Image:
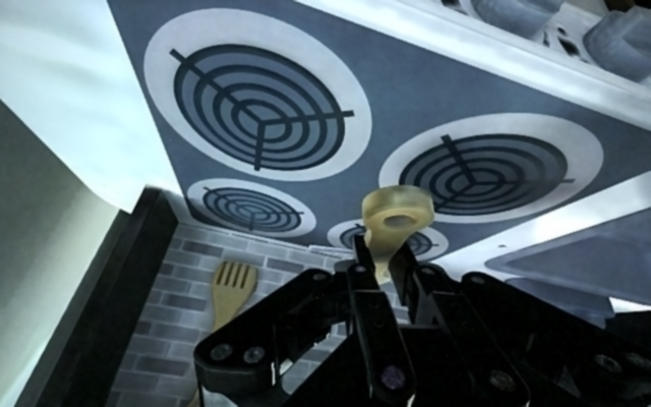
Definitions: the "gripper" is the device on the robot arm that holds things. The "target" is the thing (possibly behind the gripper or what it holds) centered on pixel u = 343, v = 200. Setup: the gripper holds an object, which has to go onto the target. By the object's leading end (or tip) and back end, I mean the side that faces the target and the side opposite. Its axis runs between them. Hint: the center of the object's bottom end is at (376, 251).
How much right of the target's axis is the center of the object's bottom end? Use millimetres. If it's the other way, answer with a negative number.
25.8

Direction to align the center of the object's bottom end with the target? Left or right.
Left

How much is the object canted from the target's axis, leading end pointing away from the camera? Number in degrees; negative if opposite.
0

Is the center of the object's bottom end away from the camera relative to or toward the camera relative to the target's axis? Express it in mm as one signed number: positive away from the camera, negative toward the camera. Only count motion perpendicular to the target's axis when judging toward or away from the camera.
-17.8

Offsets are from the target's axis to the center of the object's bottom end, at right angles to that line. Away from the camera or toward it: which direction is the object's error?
Toward the camera.

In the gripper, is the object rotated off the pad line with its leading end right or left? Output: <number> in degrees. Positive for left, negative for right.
1

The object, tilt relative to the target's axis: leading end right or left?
Left
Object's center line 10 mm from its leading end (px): (377, 266)
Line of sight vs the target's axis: 62°
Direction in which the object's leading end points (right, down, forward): [0.02, -0.88, 0.47]
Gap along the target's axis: 43.7 mm
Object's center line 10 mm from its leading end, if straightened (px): (375, 266)
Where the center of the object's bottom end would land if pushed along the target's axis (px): (380, 191)
